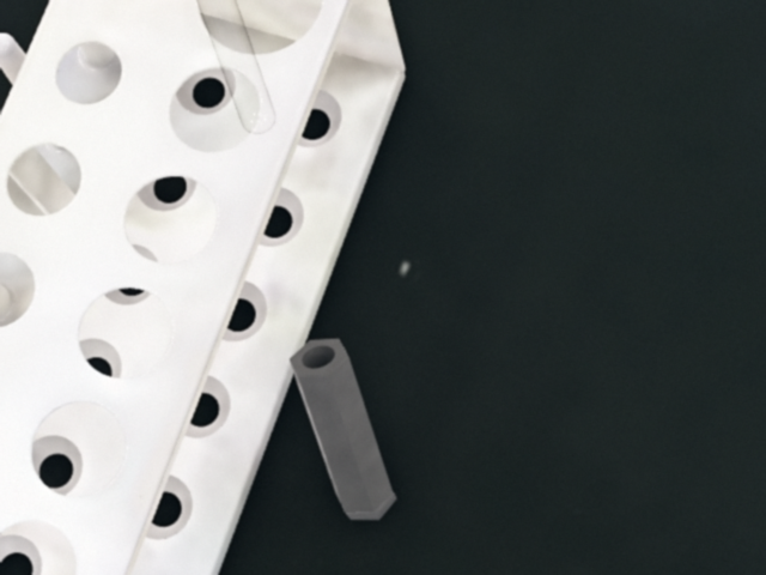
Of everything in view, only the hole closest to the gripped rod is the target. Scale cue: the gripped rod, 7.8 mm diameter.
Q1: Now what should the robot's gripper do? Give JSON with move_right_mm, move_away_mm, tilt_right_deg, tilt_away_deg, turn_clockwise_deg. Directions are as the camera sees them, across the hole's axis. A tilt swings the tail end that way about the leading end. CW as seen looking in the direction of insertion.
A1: {"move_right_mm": -4.4, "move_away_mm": 6.0, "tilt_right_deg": 1, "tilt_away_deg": 6, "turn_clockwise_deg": 0}
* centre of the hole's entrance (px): [318, 357]
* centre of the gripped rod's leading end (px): [262, 128]
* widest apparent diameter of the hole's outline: 34 px
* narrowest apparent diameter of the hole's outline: 21 px
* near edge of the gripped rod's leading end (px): [265, 137]
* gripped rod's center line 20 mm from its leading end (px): [236, 56]
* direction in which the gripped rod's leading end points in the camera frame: [0.23, 0.70, 0.67]
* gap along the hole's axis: 70.5 mm
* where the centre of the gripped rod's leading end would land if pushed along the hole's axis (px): [340, 365]
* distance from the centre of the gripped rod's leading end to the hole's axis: 7.4 mm
